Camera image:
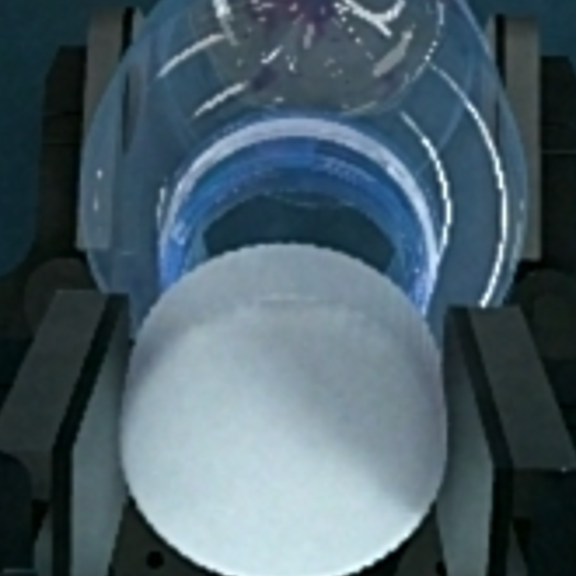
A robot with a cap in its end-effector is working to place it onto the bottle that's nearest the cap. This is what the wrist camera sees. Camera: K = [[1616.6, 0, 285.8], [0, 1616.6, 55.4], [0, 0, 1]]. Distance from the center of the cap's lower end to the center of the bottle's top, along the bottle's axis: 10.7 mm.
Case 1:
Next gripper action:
Swing the cap's tail end 5° towards the camera, pivoting on its leading end. Move the cap 5.0 mm towards the camera. Then slide it straight on.
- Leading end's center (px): [285, 385]
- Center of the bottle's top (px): [293, 299]
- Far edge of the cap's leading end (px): [272, 520]
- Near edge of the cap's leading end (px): [299, 242]
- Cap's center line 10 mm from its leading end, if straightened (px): [281, 431]
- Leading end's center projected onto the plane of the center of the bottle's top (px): [289, 342]
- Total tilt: 5°
